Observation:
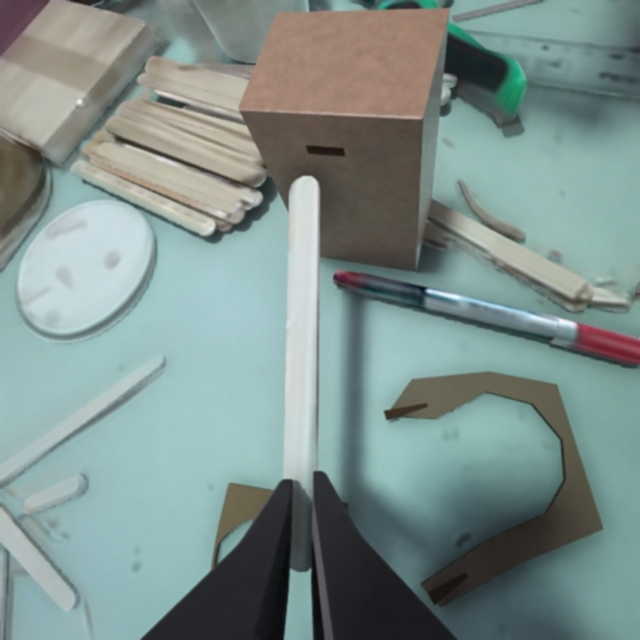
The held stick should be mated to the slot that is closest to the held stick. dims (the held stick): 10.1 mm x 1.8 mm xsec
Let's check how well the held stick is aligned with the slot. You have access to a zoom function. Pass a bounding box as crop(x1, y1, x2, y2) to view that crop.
crop(180, 110, 360, 290)
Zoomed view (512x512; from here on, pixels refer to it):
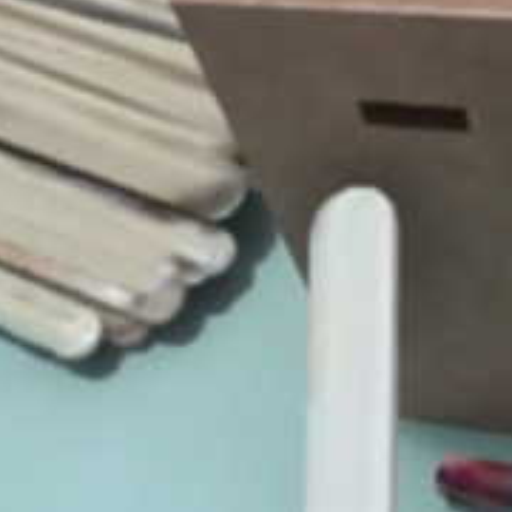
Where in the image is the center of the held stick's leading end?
(353, 191)
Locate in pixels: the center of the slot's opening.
(413, 116)
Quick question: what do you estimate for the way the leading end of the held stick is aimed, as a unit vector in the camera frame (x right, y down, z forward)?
[0.01, -0.98, 0.18]
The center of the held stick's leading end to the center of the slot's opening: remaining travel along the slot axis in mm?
5.3 mm
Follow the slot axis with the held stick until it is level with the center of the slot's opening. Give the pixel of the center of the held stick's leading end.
(366, 152)
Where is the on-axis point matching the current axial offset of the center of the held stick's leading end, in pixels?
(400, 158)
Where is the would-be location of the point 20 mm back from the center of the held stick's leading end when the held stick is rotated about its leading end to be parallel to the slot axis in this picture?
(302, 348)
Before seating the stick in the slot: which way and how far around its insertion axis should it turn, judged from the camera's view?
clockwise 11°
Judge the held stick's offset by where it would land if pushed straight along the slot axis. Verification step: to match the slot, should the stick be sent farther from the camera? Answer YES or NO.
NO
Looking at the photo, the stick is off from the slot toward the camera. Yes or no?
No
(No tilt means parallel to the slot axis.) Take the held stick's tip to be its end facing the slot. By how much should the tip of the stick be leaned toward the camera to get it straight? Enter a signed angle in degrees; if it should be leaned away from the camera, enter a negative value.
-3°
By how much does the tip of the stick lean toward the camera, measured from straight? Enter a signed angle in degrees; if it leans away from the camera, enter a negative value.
3°
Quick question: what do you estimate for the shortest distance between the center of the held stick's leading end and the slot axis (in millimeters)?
9.2
